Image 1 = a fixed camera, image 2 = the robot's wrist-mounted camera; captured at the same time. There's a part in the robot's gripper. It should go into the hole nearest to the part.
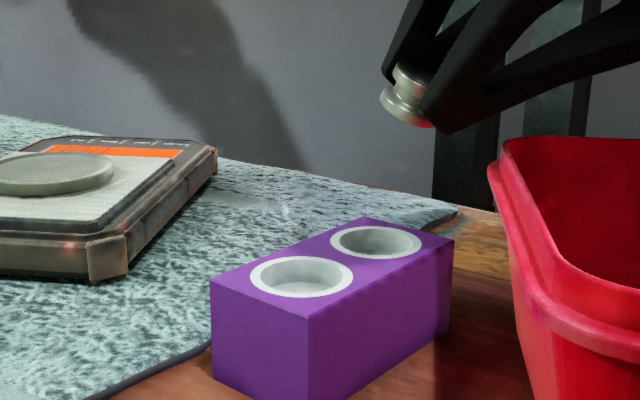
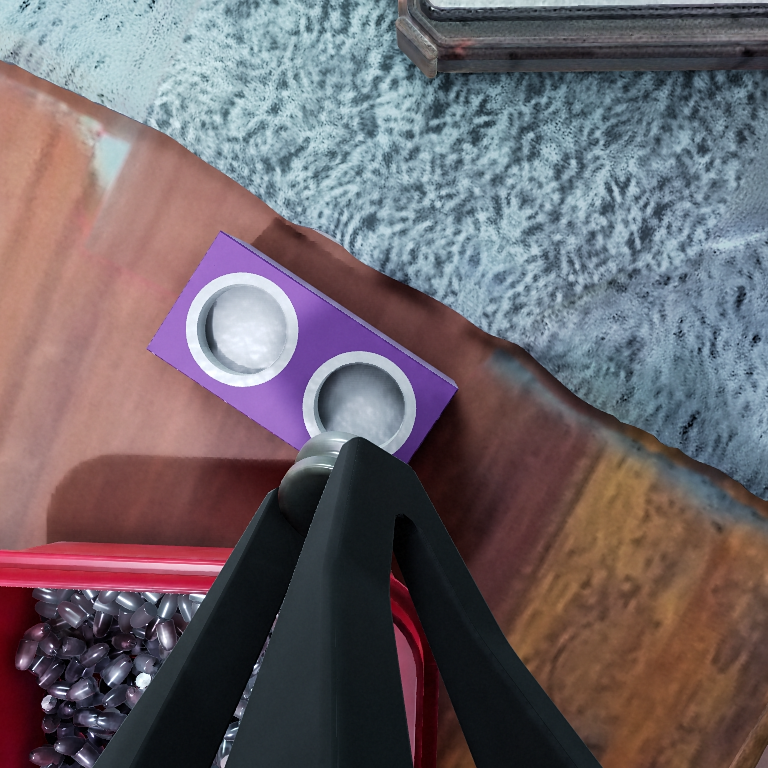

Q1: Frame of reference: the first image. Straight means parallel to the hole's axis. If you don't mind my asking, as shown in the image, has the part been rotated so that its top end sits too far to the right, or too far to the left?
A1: Its top end sits 23° too far to the right.
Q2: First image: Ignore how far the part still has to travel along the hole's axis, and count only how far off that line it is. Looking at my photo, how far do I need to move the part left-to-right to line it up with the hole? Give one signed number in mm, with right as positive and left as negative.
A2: -7 mm
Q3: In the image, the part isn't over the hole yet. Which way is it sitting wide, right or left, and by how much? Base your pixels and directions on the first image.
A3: Right, 7 mm
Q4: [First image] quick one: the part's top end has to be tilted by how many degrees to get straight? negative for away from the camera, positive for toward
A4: -11°
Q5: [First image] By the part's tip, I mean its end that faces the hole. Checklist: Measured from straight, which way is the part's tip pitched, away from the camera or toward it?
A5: The tip is pitched 11° away from the camera.
